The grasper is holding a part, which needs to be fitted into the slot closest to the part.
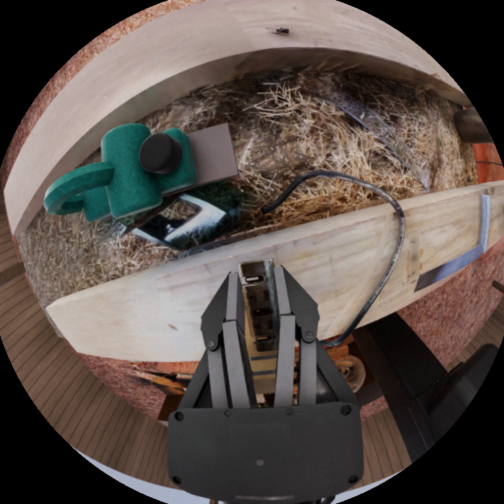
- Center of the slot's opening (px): [266, 357]
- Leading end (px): [269, 350]
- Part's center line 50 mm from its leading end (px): [262, 300]
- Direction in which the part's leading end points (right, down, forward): [0.15, 0.98, 0.13]
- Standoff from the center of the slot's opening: 8.8 mm
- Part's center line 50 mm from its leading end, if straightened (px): [262, 305]
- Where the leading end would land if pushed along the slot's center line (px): [270, 356]
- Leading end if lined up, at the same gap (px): [265, 351]
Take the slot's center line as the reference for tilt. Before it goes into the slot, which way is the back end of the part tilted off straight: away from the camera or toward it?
The back end is tilted 10.0° away from the camera.
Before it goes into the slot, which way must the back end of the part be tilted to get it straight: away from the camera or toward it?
The back end must be tilted 10.0° toward the camera.
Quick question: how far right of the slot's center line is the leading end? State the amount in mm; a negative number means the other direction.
3.9
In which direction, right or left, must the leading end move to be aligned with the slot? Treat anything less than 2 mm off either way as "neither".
Left
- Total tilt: 10.0°
